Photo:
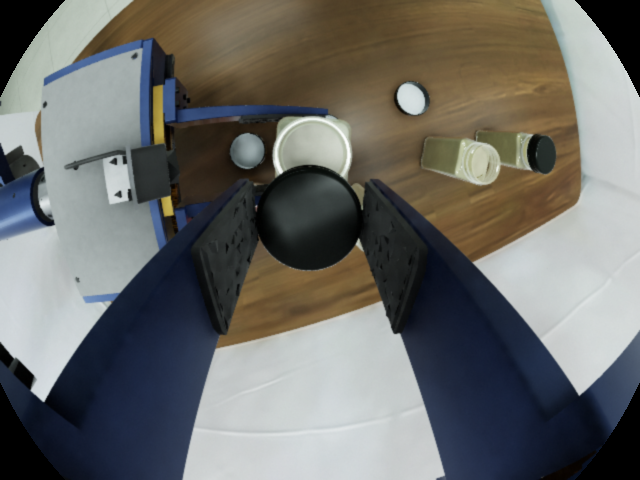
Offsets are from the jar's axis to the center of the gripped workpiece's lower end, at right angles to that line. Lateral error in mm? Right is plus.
-1 mm

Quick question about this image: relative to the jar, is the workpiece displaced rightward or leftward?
It's displaced leftward.

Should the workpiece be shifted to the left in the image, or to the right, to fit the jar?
It should be shifted to the right.

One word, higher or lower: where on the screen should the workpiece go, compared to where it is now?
higher

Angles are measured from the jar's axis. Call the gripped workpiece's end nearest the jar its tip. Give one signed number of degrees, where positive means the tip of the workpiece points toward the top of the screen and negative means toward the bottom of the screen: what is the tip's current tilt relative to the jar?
-5

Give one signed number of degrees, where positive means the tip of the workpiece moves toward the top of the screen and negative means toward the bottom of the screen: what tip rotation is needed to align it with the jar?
5
